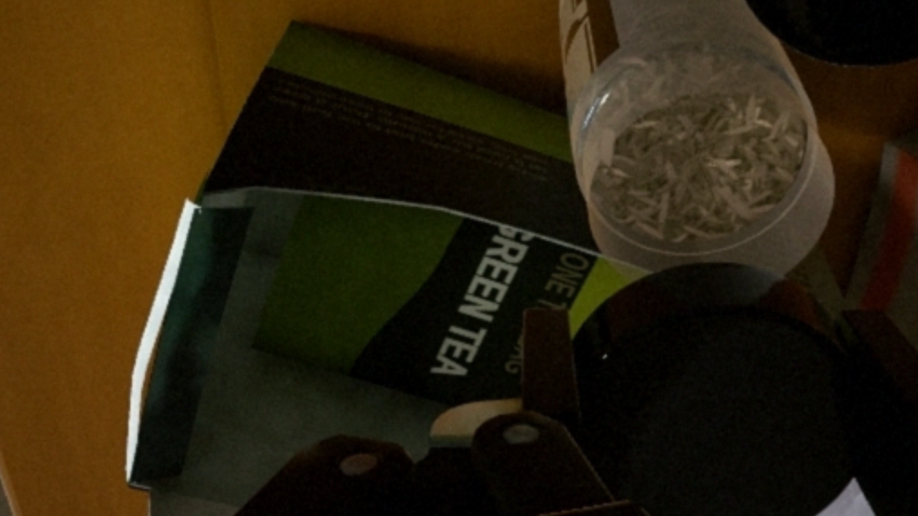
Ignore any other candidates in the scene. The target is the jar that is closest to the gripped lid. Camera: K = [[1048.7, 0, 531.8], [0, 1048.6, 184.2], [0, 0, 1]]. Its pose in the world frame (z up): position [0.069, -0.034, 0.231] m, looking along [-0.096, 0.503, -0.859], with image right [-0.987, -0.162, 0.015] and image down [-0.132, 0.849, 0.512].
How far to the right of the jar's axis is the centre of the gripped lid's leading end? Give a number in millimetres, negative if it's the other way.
-8.2

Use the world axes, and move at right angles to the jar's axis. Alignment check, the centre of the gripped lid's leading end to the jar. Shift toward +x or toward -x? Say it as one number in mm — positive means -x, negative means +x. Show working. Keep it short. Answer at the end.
Move to the right ≈ 8.2 mm, along [-0.90, -0.44, 0.00]
Move away from the viewer ≈ -20.8 mm, along [-0.44, 0.90, 0.00]
x: 8.2 × -0.9 + -20.8 × -0.44 = 1.8 mm
=> -1.8

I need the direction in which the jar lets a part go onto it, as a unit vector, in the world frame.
[0.00, 0.00, -1.00]

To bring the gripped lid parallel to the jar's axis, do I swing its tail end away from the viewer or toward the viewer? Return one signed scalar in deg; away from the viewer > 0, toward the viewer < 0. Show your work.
Leading end at (704, 385)
10 mm back along its center line: (714, 427)
If it were straight, that would be at (715, 430)
The difference has a component of 3.8 px toward the viewer
At about 4.96 px/mm, that's 3.8 / 4.96 = 0.8 mm
Its tail end leans asin(0.8 / 10) = 5° that way, so its leading end points away from the viewer
=> 5

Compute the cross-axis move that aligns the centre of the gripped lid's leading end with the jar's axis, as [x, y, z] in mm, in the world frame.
[1.7, -22.3, 0.0]

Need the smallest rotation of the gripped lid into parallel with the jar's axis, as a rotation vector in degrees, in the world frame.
[-4, -2, 0]

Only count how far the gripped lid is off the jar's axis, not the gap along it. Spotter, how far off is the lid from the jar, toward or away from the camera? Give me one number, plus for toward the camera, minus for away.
-20.8 mm

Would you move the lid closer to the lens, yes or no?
Yes

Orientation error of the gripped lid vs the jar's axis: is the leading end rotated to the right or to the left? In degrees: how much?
0°

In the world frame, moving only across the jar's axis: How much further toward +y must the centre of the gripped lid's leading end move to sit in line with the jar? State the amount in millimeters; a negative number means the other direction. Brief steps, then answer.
Move to the right ≈ 8.2 mm, along [-0.90, -0.44, 0.00]
Move away from the viewer ≈ -20.8 mm, along [-0.44, 0.90, 0.00]
y: 8.2 × -0.44 + -20.8 × 0.9 = -22.3 mm
=> -22.3
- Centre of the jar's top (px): (697, 158)
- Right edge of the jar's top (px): (818, 126)
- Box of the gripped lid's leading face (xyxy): [560, 261, 851, 494]
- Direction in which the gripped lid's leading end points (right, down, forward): [0.01, -0.45, 0.89]
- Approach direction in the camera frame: [-0.01, -0.51, 0.86]
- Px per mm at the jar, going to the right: 5.9
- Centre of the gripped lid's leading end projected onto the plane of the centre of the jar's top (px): (677, 264)
